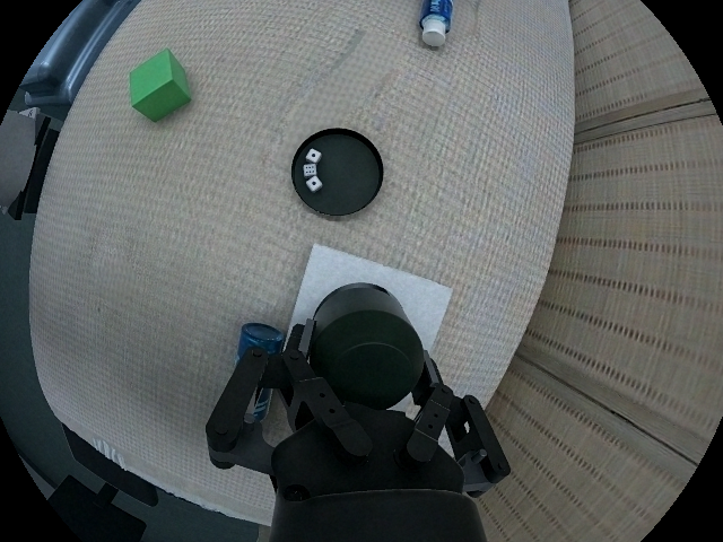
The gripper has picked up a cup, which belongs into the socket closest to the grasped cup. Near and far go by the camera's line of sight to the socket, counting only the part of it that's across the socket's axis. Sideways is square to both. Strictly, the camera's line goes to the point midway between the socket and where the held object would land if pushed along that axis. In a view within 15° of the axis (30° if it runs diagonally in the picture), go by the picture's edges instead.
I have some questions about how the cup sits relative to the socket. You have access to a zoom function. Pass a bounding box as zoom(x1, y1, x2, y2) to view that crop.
zoom(270, 260, 430, 420)
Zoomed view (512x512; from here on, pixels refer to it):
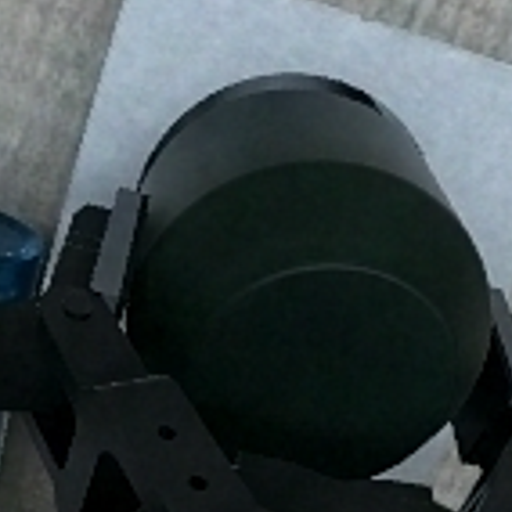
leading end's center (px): [289, 241]
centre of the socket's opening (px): [287, 225]
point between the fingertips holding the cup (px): [301, 271]
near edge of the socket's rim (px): [228, 85]
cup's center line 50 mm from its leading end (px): [313, 340]
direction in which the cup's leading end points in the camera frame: [-0.09, -0.15, 0.98]
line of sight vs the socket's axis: 21°
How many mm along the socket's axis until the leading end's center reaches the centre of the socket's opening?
Hard to tell from this far: probably 0 to 21 mm. A closer look would settle it.
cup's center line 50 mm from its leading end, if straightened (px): [328, 332]
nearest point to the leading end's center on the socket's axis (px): [292, 236]
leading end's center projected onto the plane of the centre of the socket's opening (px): [285, 230]
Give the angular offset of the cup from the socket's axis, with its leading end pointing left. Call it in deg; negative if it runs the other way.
-4
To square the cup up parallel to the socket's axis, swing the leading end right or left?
left
